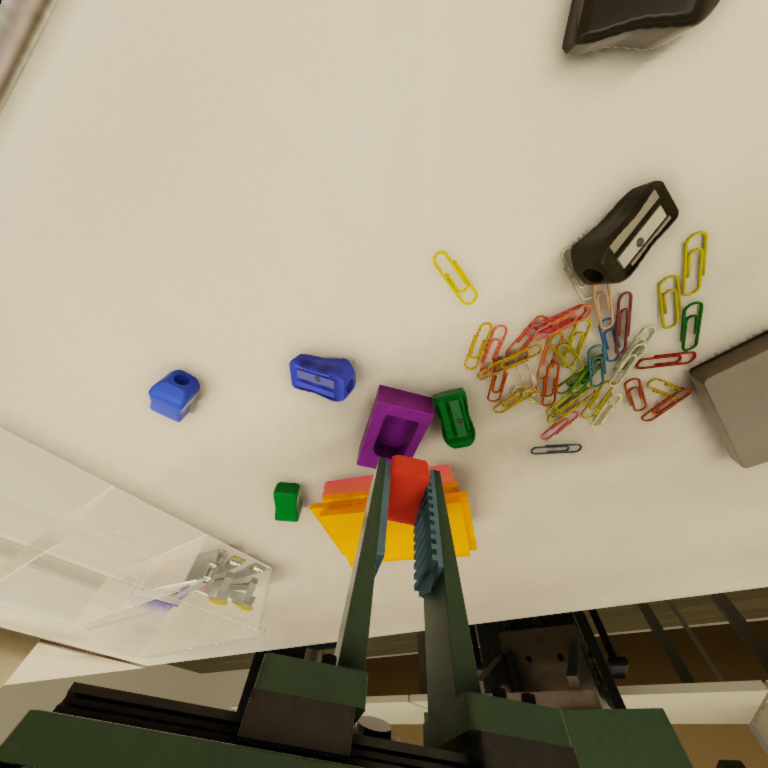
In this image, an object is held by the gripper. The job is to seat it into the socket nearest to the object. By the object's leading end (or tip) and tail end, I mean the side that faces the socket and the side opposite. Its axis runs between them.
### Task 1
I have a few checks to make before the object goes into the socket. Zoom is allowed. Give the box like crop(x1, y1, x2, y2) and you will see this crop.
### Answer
crop(330, 380, 500, 550)
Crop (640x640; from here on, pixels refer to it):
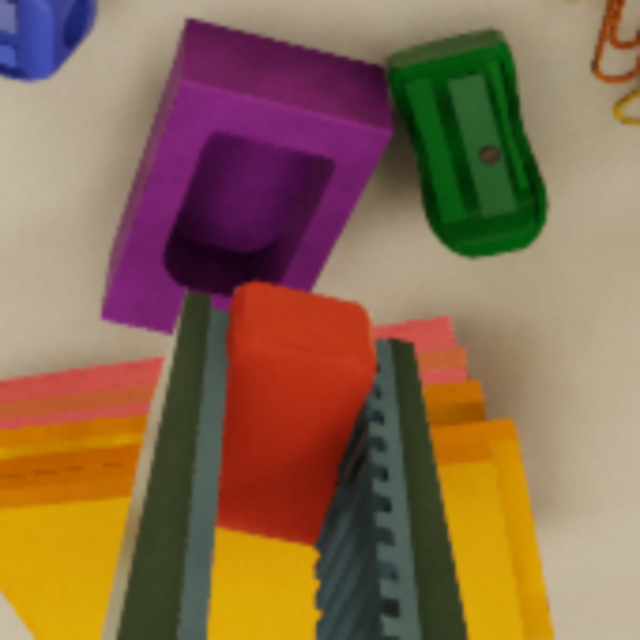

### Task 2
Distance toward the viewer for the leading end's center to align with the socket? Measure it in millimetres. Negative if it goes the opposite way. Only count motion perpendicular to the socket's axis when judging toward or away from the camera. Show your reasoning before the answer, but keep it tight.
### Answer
Leading end at (273, 375), socket at (241, 223)
Gap along the axis ≈ 29.1 mm
Pushed straight in, it lands at (271, 224)
Its miss has a component of 0.6 px away from the viewer
Scale that way ≈ 4.28 px/mm
Offset = 0.6 / 4.28 = 0.1 mm
Answer: 0.1

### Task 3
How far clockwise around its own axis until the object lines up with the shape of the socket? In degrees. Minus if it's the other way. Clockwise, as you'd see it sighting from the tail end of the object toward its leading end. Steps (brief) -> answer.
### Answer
Across its leading end, its midline runs from (207, 361) to (339, 388)
Matched to the socket, that would run from (208, 359) to (337, 391)
So it's rolled about 3° anticlockwise
Answer: 3

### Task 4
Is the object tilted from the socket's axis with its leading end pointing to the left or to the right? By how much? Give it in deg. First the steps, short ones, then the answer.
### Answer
Leading end at (273, 375)
10 mm back along its center line: (272, 435)
If it were straight, that would be at (274, 438)
The difference has a component of 1.5 px to the left
At about 7.47 px/mm, that's 1.5 / 7.47 = 0.2 mm
Its tail end leans asin(0.2 / 10) = 1° that way, so its leading end points to the right
Answer: 1 deg right

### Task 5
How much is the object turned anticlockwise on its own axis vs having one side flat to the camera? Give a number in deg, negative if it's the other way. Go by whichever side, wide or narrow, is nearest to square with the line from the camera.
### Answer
-14
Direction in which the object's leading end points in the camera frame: [0.07, -0.52, 0.85]
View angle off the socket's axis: 46 deg
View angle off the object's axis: 50 deg
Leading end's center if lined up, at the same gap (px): (238, 373)
